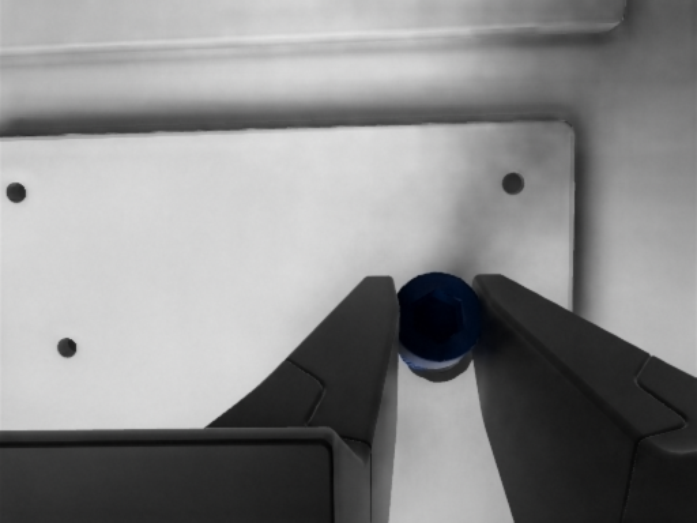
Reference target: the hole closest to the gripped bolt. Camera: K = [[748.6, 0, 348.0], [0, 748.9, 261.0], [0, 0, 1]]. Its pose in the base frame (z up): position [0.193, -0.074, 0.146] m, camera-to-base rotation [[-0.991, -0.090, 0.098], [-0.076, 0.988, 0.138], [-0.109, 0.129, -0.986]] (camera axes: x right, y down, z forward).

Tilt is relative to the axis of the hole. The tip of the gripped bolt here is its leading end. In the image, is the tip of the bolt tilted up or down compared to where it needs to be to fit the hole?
down

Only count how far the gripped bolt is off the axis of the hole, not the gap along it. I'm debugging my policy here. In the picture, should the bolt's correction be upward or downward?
Downward

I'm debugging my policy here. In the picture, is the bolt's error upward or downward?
Upward

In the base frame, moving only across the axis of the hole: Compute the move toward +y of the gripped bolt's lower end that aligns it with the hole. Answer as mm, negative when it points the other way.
1.2

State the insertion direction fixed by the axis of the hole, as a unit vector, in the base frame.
[0.00, 0.00, -1.00]

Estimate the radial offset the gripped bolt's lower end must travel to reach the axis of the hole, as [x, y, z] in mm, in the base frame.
[-3.2, 1.2, 0.0]

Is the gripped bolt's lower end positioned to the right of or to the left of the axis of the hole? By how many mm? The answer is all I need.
left, 3.1 mm

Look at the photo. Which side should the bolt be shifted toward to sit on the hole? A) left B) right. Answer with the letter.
B
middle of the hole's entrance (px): (437, 349)
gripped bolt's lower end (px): (420, 345)
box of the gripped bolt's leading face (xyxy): [396, 322, 443, 369]
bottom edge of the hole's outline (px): (437, 373)
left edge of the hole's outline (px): (412, 348)
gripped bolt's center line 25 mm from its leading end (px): (435, 319)
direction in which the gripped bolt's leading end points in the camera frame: [0.01, 0.26, 0.97]
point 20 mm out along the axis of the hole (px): (438, 381)

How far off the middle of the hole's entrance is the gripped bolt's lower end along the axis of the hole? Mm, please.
Can't tell exactly from nearly end-on: roughly 0 to 8 mm. A side view would help.
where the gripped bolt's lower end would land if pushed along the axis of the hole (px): (420, 341)
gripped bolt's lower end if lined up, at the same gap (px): (437, 354)
